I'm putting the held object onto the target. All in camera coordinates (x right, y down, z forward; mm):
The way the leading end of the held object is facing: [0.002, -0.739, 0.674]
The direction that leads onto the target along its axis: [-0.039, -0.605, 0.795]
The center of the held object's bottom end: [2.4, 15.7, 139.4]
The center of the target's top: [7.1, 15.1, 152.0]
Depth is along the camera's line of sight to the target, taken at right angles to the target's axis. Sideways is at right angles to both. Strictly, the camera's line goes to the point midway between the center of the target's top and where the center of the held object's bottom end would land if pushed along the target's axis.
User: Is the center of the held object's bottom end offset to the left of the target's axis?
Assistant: Yes
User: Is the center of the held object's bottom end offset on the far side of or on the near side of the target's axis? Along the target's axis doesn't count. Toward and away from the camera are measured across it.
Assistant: Near side
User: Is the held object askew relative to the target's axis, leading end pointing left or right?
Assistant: Right
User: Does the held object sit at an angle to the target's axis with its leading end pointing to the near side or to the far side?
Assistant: Near side
